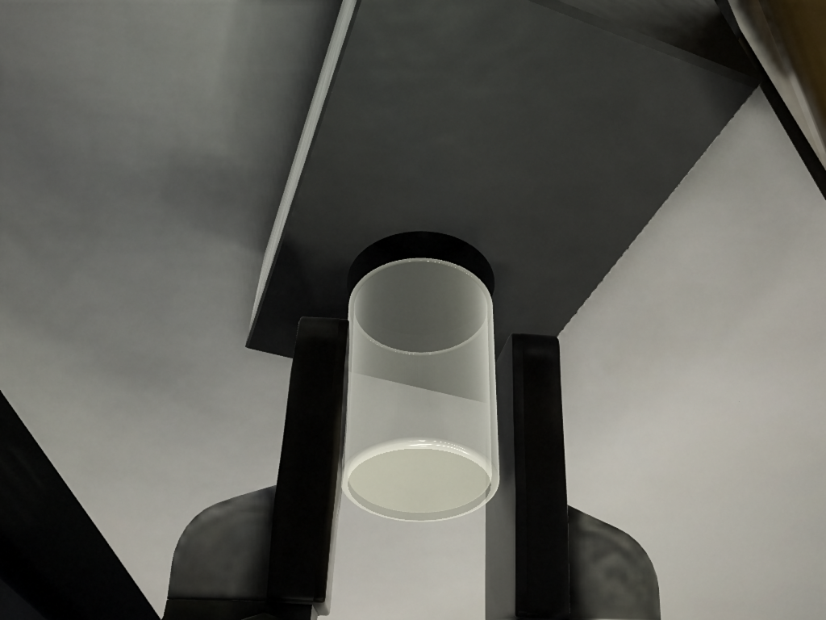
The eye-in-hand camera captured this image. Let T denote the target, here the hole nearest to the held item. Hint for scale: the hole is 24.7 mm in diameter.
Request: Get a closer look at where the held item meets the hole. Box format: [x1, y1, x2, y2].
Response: [220, 200, 590, 570]
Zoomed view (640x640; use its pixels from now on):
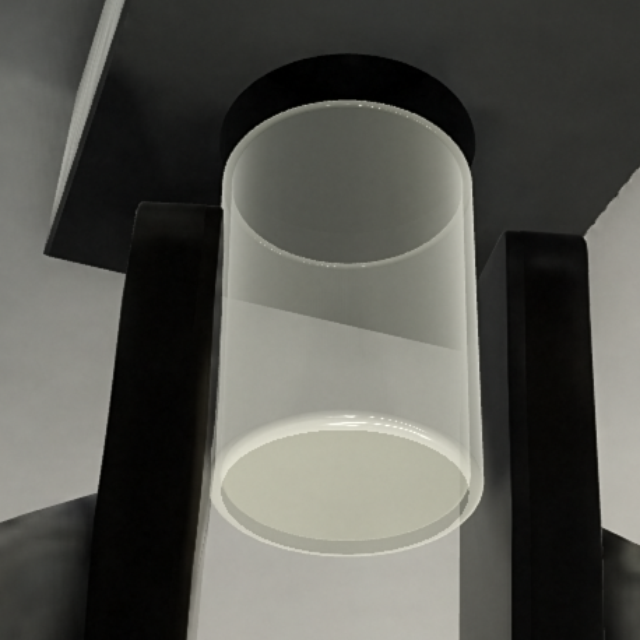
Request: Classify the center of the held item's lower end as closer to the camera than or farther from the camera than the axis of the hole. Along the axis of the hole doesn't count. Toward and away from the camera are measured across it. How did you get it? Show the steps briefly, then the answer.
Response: Leading end at (347, 188), hole at (347, 150)
Gap along the axis ≈ 2.9 mm
Pushed straight in, it lands at (347, 166)
Its miss has a component of 16.7 px farther from the camera
Scale that way ≈ 7.13 px/mm
Offset = 16.7 / 7.13 = 2.3 mm
=> farther
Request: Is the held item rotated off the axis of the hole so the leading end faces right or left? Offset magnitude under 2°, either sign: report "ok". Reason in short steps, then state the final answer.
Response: Leading end at (347, 188)
30 mm back along its center line: (346, 461)
If it were straight, that would be at (347, 463)
The difference has a component of 0.7 px left
At about 12.42 px/mm, that's 0.7 / 12.42 = 0.1 mm
Its rear end leans asin(0.1 / 30) = 0° that way
=> ok
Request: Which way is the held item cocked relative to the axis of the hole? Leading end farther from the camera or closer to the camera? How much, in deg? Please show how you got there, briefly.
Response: Leading end at (347, 188)
30 mm back along its center line: (346, 461)
If it were straight, that would be at (347, 463)
The difference has a component of 1.1 px closer to the camera
At about 6.45 px/mm, that's 1.1 / 6.45 = 0.2 mm
Its rear end leans asin(0.2 / 30) = 0° that way
=> 0°
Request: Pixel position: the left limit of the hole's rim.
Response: (219, 150)
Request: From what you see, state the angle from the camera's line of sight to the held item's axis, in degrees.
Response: 47
